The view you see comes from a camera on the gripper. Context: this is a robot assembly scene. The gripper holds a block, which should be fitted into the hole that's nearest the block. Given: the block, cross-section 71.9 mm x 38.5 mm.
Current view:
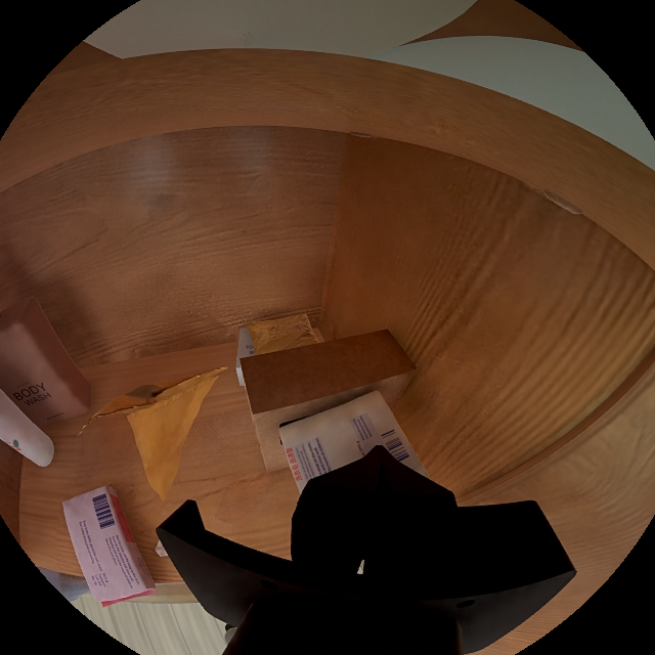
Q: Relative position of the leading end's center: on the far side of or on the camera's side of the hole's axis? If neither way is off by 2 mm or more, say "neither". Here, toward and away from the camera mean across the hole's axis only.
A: camera's side
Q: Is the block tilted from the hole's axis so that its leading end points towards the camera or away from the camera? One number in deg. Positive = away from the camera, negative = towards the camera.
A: 2
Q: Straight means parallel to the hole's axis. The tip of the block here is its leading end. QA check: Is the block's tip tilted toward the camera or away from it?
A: The tip is tilted 2° away from the camera.
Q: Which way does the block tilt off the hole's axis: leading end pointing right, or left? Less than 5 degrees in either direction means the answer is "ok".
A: ok
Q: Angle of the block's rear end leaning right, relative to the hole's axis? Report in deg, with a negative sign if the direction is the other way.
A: 0
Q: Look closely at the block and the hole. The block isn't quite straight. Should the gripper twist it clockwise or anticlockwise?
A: clockwise
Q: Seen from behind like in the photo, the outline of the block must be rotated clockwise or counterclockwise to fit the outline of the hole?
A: clockwise
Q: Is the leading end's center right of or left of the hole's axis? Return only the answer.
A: right
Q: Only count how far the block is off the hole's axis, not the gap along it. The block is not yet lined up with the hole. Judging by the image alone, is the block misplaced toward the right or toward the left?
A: Toward the right
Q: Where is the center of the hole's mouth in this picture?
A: (327, 422)
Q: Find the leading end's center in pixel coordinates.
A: (330, 419)
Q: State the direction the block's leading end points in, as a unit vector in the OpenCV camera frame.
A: [-0.37, -0.64, 0.68]
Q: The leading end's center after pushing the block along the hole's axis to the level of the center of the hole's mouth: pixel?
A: (328, 415)
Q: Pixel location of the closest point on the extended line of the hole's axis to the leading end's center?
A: (329, 425)
